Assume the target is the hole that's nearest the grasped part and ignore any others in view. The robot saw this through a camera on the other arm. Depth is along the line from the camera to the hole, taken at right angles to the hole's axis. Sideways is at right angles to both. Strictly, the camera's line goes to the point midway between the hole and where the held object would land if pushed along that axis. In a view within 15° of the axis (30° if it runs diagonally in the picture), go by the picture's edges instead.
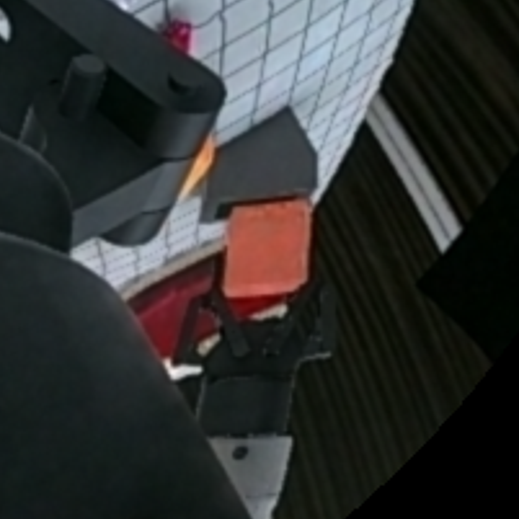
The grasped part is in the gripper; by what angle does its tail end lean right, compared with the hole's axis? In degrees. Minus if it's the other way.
0
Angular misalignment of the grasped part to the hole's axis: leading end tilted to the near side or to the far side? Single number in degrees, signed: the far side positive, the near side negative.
0
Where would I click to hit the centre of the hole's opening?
(254, 208)
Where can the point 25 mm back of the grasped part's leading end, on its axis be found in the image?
(265, 239)
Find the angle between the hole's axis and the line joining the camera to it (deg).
78°
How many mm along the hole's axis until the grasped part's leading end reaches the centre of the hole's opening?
5.4 mm
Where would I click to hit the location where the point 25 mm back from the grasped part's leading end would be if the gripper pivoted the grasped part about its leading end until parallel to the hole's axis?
(265, 239)
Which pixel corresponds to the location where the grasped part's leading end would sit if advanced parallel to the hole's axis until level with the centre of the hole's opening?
(268, 205)
